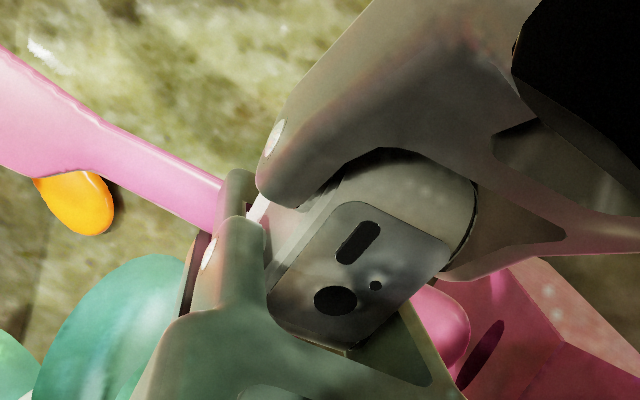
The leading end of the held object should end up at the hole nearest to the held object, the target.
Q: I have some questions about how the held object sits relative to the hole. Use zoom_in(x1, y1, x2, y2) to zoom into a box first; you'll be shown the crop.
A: zoom_in(410, 230, 580, 400)
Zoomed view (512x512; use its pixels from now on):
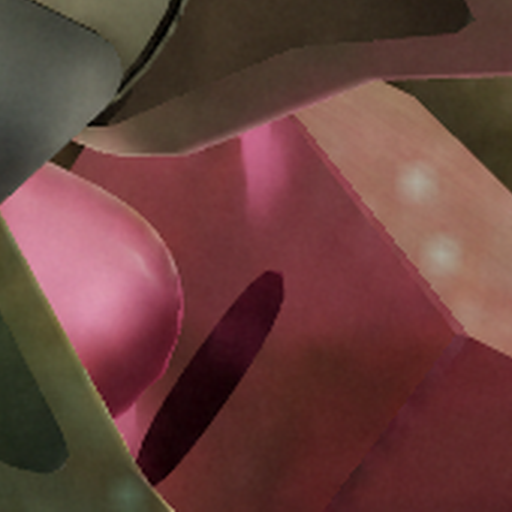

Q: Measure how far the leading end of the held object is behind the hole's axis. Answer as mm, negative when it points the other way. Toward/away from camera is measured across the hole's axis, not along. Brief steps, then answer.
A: Leading end at [153, 382], hole at [208, 379]
Gap along the axis ≈ 8.8 mm
Pushed straight in, it lands at [247, 427]
Its miss has a component of 54.0 px toward the viewer
Scale that way ≈ 6.35 px/mm
Offset = 54.0 / 6.35 = 8.5 mm
Answer: -8.5

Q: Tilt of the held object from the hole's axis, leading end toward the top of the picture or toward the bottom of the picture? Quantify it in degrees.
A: 4 deg down

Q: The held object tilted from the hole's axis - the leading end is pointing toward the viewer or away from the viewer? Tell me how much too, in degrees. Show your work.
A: If it were straight, the held object would be seen about 63° from end-on
It's seen about 57° from end-on
Its rear end leans 63 - 57 = 6° toward the viewer, so its leading end points away from the viewer
Answer: 6 deg away

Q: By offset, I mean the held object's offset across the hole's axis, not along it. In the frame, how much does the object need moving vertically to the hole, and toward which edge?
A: 2.1 mm, toward the top edge

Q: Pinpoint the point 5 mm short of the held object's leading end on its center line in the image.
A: [104, 354]

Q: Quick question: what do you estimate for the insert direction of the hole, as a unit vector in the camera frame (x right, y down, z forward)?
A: [0.89, 0.45, 0.09]

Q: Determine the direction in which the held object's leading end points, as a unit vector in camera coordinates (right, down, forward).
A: [0.84, 0.51, 0.18]

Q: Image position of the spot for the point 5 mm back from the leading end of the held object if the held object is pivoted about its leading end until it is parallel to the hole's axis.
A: [99, 356]

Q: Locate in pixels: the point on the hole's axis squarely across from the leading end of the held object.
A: [120, 337]
